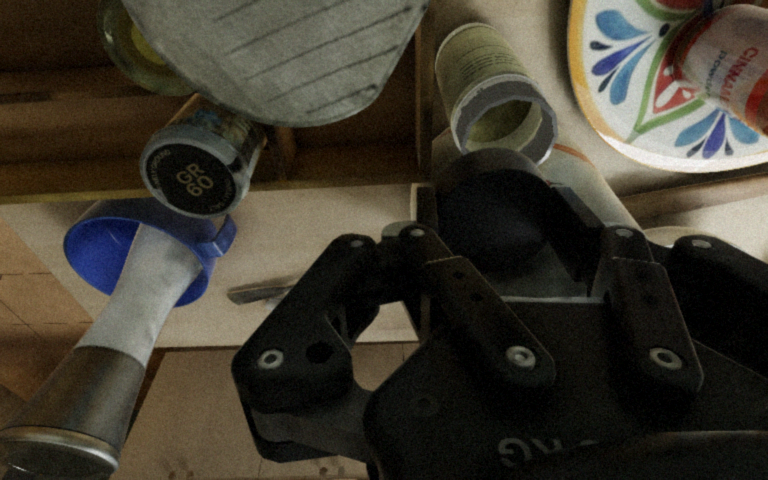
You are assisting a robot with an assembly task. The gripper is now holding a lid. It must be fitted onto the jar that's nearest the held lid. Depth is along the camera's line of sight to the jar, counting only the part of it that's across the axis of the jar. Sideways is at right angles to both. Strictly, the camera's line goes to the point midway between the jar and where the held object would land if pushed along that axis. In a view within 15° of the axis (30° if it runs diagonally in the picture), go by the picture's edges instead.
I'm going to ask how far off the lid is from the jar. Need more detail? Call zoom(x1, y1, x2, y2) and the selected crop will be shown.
zoom(410, 40, 650, 280)
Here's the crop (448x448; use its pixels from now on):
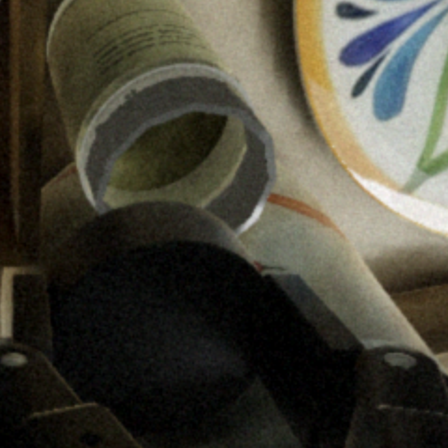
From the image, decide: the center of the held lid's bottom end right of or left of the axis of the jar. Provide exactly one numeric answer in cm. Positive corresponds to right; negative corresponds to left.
-1.92
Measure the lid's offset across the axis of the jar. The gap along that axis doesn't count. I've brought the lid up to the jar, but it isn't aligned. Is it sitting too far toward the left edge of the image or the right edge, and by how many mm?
The left edge, 19.2 mm
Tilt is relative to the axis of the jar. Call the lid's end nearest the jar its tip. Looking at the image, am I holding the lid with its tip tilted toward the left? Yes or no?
Yes
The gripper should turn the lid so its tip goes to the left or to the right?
So the tip goes to the right.
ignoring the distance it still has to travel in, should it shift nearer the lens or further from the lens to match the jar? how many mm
nearer the lens, 5.2 mm
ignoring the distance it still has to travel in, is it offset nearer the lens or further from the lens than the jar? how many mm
further from the lens, 5.2 mm
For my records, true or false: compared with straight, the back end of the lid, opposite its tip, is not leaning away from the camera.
True
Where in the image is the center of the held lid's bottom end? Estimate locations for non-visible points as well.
(139, 302)
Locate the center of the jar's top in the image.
(186, 191)
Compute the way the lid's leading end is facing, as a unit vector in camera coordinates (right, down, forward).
[0.01, -0.57, 0.82]
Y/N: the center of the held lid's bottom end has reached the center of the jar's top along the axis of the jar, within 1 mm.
No
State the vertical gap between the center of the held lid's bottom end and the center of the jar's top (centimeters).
2.71
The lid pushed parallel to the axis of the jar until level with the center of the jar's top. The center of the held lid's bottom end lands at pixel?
(119, 239)
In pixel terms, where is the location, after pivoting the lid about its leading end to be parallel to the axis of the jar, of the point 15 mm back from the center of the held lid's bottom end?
(153, 344)
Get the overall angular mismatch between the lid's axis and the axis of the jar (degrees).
8
